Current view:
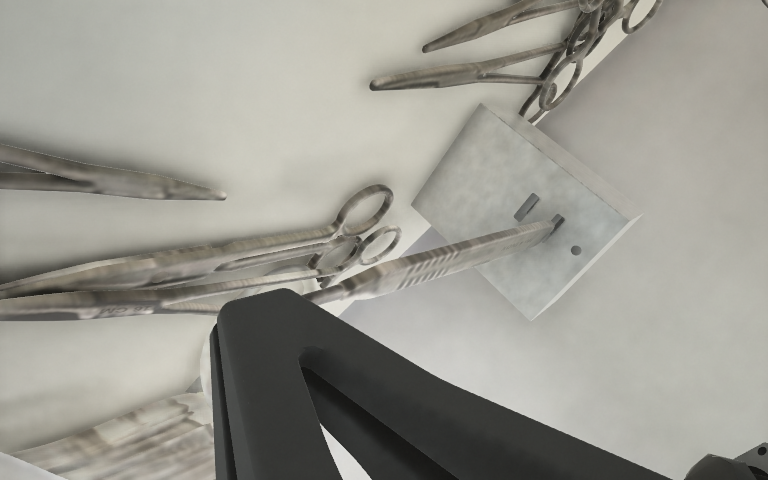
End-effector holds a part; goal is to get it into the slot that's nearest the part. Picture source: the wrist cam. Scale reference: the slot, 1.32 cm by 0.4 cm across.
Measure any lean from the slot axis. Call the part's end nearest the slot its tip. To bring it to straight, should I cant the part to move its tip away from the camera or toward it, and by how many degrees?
Tip away from the camera, 5°

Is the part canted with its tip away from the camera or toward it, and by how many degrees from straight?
Tip toward the camera, 5°

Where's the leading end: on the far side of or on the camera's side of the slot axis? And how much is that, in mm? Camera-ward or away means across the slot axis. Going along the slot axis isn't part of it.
Camera's side, 0.5 mm

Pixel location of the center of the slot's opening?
x=550, y=228

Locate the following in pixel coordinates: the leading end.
x=546, y=231

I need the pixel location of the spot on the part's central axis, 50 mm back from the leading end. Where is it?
x=481, y=250

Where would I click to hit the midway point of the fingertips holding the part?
x=249, y=307

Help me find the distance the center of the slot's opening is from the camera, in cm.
20.1 cm

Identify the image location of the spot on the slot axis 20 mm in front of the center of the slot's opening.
x=534, y=234

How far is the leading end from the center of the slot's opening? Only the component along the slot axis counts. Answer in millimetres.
7.5 mm

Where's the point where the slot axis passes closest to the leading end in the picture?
x=544, y=230

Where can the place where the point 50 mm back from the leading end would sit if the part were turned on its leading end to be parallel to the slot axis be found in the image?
x=496, y=250

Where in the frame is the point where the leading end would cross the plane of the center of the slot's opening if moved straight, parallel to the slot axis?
x=552, y=229
